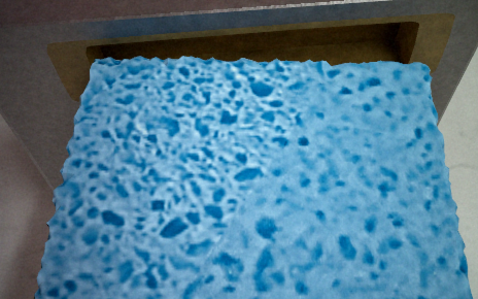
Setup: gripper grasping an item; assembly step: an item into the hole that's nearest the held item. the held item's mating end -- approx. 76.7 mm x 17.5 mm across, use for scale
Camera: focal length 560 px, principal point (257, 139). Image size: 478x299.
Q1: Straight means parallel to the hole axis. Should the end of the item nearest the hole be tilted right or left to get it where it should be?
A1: left

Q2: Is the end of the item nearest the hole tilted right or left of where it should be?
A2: right

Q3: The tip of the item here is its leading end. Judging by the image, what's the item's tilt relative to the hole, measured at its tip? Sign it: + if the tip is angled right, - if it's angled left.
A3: 7°

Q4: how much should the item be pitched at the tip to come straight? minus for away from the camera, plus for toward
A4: +2°
